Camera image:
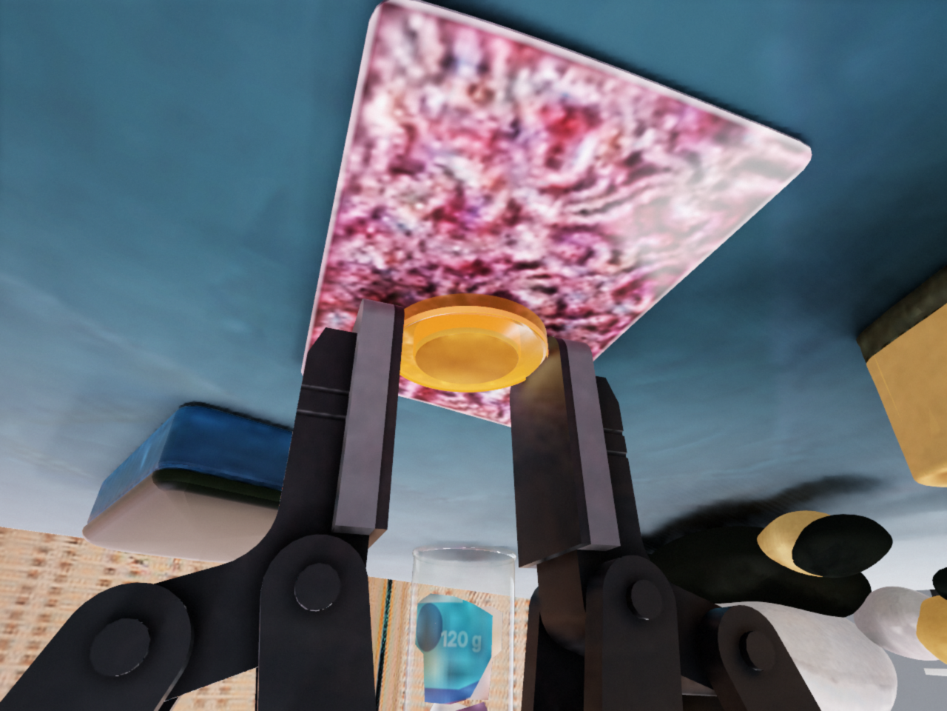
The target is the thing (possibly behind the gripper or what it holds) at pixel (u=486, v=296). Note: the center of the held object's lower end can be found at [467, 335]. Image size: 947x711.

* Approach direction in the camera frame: [0.03, -0.86, 0.51]
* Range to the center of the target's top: 9.5 cm
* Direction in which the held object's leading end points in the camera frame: [0.00, -0.87, 0.49]
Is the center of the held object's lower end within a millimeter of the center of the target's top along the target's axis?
No
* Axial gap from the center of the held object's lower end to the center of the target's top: 3.4 mm
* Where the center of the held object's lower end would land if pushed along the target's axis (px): [467, 320]
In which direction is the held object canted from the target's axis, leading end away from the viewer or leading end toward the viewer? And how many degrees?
Toward, 1°
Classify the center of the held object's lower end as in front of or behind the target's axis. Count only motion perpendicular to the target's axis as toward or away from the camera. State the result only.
Behind
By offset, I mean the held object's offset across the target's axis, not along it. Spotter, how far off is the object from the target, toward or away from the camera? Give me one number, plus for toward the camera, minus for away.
-7.9 mm
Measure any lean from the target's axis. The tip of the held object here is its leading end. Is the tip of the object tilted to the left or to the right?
The tip is tilted to the left.
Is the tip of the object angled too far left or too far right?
Too far left
